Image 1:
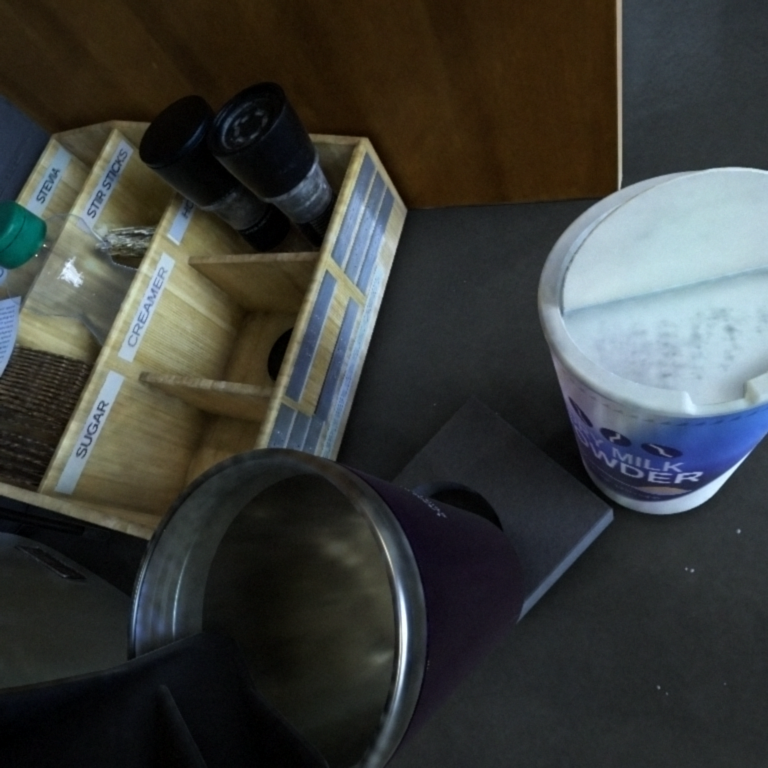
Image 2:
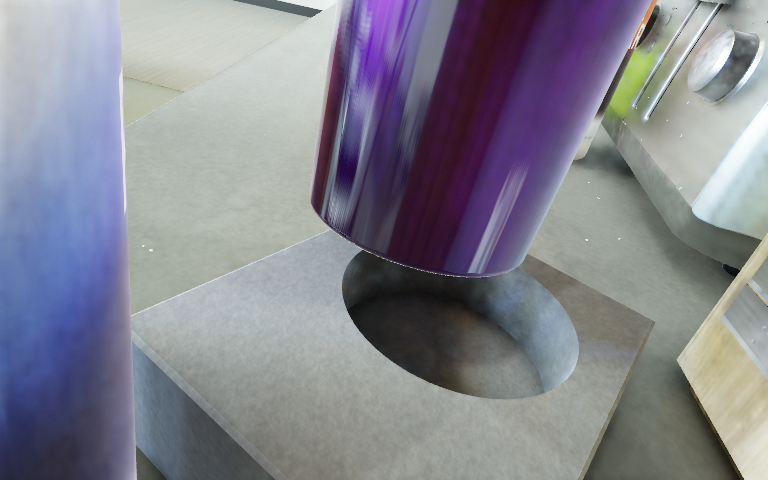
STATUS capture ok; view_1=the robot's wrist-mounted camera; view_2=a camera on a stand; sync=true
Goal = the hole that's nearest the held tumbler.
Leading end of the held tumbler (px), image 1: (458, 579)
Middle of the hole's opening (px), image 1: (440, 544)
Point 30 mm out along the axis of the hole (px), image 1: (422, 538)
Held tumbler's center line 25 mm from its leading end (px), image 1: (441, 582)
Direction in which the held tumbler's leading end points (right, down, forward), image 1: [0.44, 0.27, 0.85]
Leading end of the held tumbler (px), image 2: (416, 220)
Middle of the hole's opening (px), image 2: (460, 302)
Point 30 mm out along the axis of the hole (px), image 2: (493, 216)
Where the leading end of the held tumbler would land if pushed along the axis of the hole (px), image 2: (404, 262)
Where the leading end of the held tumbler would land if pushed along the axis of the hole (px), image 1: (466, 580)

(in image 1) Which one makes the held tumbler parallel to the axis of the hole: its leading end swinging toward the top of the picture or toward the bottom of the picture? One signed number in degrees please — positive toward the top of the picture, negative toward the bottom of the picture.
-6

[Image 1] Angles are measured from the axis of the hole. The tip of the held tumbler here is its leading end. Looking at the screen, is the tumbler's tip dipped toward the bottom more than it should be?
No

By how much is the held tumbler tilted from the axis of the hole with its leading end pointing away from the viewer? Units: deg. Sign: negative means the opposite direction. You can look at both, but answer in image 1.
-1

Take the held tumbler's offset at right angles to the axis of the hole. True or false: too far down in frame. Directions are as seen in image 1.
True

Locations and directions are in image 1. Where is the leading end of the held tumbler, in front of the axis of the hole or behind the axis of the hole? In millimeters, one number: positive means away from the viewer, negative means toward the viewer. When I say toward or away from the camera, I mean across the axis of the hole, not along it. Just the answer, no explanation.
-18

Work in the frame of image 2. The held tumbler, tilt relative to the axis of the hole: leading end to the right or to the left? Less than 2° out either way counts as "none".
none

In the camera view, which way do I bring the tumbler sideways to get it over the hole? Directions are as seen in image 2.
To the right
